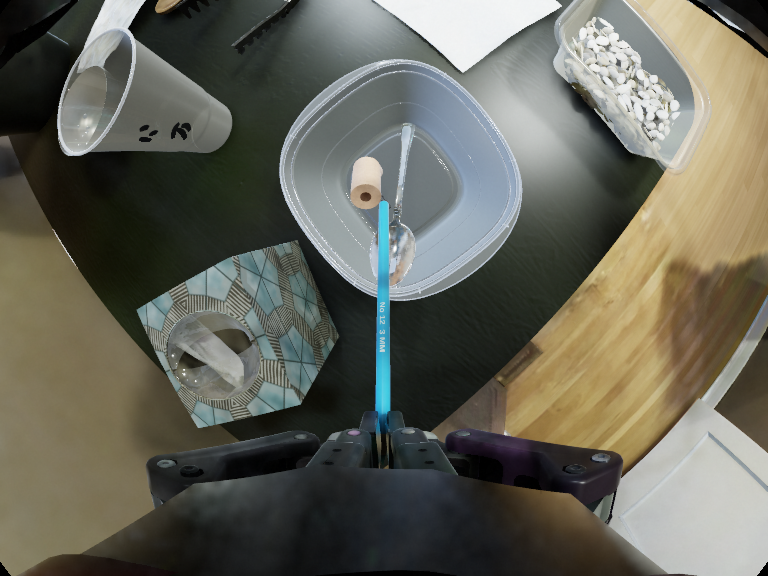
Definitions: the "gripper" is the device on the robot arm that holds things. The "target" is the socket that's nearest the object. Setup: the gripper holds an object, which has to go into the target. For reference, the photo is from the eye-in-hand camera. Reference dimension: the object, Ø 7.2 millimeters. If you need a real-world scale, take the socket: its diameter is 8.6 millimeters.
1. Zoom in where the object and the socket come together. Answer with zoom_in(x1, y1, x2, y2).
zoom_in(330, 150, 430, 250)
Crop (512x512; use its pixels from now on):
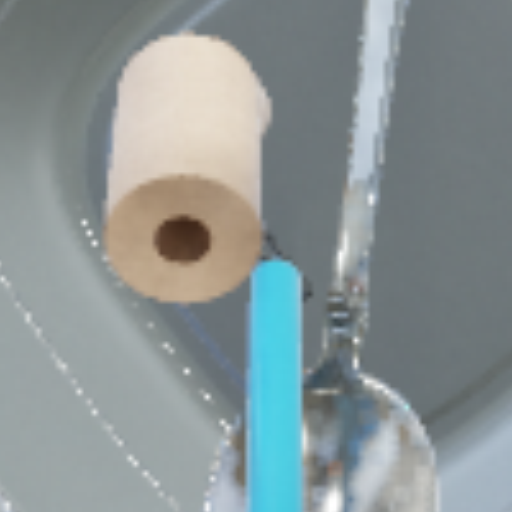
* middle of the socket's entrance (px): (182, 240)
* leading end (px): (275, 275)
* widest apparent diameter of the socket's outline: 58 px
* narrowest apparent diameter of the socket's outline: 47 px
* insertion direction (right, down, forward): [-0.02, -0.76, 0.65]
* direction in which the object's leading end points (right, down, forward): [0.00, -0.82, 0.57]
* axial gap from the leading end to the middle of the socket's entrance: 8.1 mm
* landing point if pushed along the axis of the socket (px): (274, 244)
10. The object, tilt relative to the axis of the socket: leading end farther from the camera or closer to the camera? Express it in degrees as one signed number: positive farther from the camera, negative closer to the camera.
-5
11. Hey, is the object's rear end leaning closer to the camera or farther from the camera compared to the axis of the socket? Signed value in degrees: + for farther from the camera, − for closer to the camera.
5
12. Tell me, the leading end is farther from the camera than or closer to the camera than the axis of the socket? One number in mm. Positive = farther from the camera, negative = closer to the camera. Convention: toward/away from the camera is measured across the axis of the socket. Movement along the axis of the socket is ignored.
0.9
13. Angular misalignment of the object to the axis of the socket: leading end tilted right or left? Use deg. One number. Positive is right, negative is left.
1
